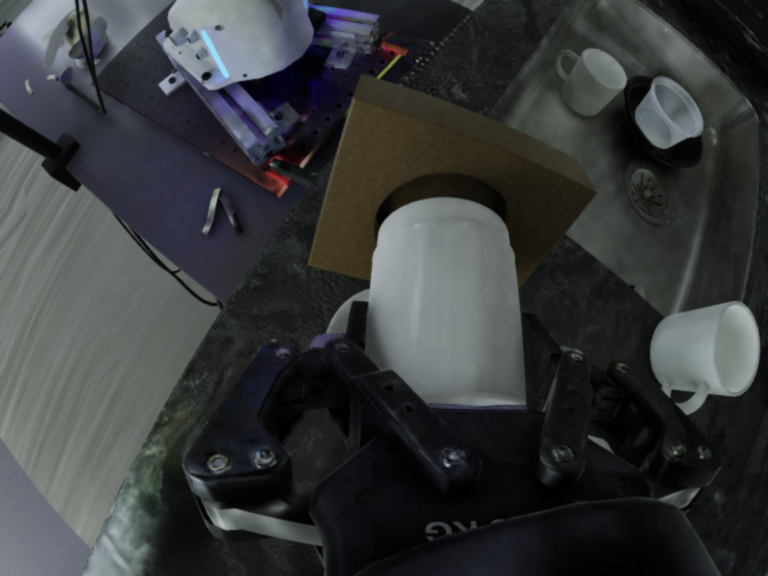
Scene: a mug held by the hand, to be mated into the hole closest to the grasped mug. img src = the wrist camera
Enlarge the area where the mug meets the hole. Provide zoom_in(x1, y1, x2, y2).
zoom_in(210, 90, 630, 510)
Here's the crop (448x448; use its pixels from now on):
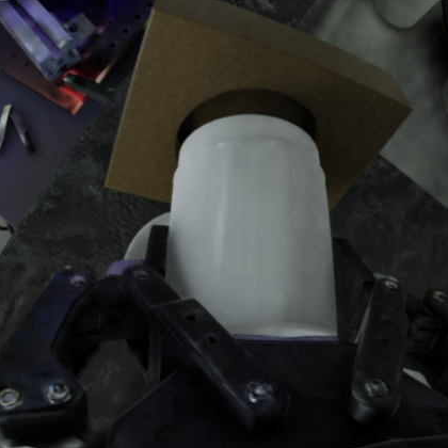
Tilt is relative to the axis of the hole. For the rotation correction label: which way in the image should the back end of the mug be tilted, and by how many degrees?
Right, 3.6°
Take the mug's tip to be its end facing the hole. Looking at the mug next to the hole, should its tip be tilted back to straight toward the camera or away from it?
Its tip should be tilted back away from the camera.
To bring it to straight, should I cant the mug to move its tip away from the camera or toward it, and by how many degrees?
Tip away from the camera, 12.2°
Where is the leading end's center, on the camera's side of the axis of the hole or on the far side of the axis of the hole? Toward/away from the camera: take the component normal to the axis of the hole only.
Camera's side
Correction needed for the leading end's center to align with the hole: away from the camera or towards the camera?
Away
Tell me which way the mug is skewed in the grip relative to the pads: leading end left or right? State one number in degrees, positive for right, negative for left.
0.7
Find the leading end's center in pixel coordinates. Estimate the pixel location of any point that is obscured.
(248, 159)
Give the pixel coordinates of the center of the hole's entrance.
(249, 151)
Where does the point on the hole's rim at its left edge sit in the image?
(176, 158)
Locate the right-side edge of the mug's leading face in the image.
(317, 156)
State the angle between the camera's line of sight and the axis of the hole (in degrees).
40.9°
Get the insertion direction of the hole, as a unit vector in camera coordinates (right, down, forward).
[0.05, -0.76, 0.65]
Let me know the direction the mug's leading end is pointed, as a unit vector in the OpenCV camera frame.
[0.07, -0.88, 0.47]
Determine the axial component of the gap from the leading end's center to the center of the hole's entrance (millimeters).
10.2 mm
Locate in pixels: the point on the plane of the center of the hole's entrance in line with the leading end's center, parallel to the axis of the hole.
(247, 145)
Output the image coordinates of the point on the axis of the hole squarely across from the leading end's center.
(250, 165)
